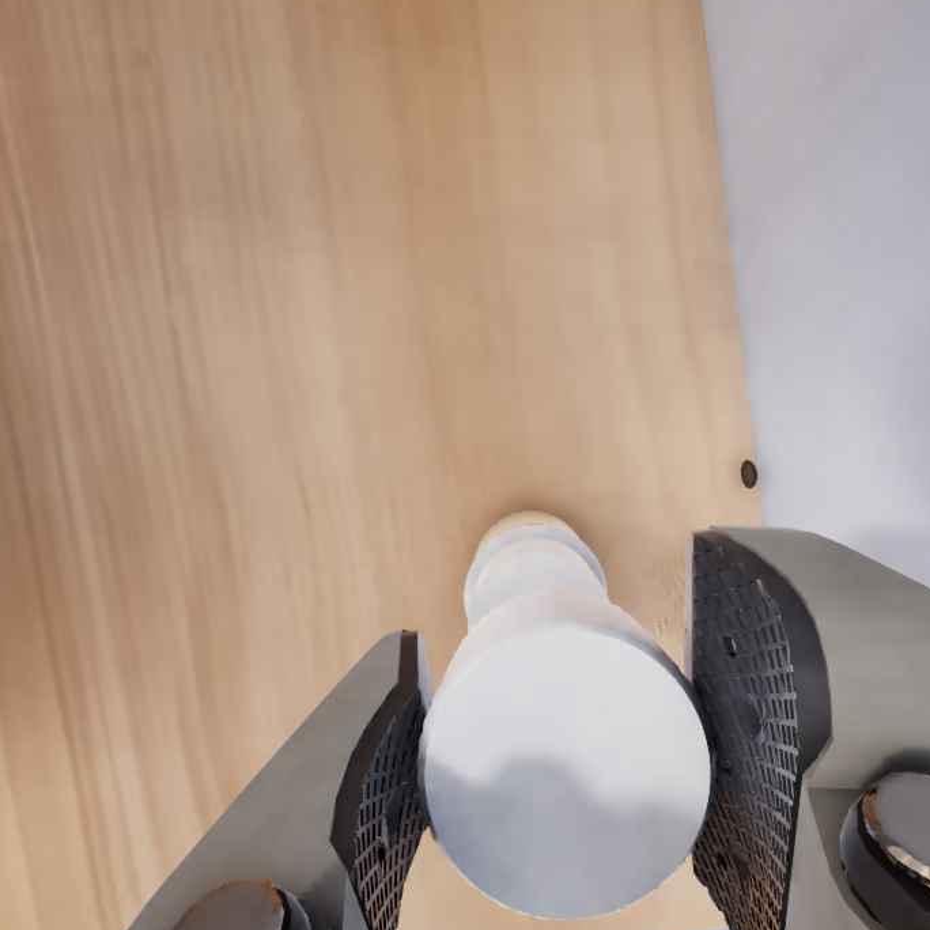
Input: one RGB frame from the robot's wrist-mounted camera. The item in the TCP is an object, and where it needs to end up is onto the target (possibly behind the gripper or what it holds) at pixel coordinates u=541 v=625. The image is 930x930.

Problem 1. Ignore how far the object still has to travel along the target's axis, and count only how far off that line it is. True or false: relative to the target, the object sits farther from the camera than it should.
True
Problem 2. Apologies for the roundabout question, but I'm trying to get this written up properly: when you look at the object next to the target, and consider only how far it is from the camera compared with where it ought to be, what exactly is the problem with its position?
It's too far from the camera
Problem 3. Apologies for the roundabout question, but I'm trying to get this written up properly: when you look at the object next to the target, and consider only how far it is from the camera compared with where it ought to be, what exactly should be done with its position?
Move it closer to the camera
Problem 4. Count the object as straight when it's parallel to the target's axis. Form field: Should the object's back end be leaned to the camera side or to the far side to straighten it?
The back end should be leaned 4° to the far side.
